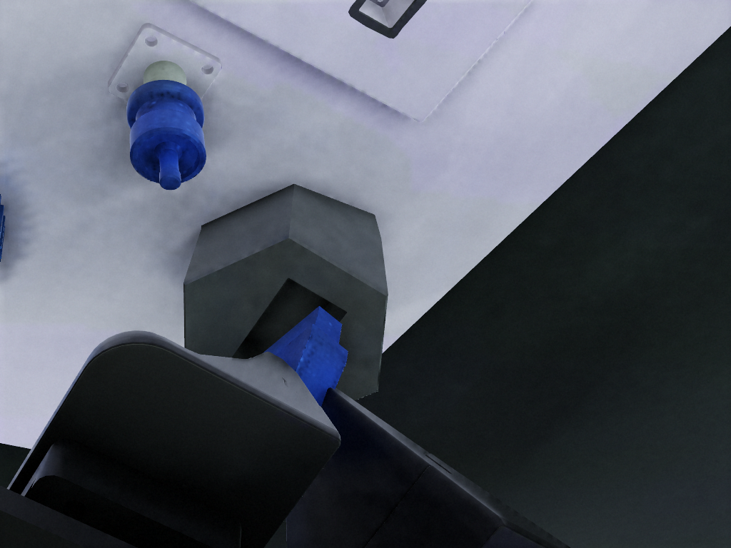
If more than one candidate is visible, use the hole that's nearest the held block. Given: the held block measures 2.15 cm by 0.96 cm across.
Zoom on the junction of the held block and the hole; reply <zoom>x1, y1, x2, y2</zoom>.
<zoom>180, 170, 430, 420</zoom>
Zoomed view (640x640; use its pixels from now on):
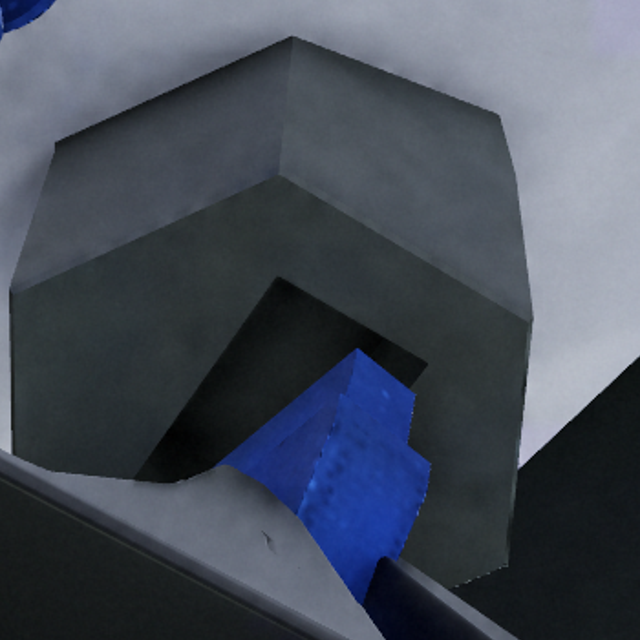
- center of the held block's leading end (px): [310, 433]
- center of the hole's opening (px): [267, 435]
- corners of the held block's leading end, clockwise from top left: [208, 470], [356, 347], [416, 394], [266, 513]
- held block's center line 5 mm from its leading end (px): [302, 471]
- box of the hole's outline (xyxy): [110, 275, 429, 585]
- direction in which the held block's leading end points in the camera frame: [0.07, -0.56, 0.82]
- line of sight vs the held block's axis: 39.3°
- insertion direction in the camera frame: [-0.04, -0.45, 0.89]
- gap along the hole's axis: 5.9 mm
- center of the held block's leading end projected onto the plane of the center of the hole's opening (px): [312, 397]
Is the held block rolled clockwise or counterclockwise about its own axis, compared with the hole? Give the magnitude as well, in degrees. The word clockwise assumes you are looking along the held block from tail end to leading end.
clockwise, 9.5°
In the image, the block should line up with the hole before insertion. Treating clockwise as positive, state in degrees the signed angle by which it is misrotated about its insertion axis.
+9.5°
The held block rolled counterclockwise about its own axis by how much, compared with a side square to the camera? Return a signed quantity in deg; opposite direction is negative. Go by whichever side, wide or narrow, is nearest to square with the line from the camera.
-32.4
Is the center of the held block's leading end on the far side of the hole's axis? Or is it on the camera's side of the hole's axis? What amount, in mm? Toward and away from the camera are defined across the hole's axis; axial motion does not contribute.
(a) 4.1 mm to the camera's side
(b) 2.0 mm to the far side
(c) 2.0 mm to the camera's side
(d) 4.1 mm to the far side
a
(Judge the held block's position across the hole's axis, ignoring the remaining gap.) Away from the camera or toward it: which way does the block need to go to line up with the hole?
away
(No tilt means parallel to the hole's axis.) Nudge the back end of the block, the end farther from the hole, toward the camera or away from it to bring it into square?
Toward the camera
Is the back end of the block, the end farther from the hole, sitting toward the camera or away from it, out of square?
Away from it
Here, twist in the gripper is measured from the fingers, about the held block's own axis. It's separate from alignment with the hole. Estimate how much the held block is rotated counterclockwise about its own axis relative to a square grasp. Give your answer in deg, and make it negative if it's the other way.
-9.9
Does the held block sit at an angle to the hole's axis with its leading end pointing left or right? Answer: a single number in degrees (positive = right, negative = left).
5.1
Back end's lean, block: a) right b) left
b
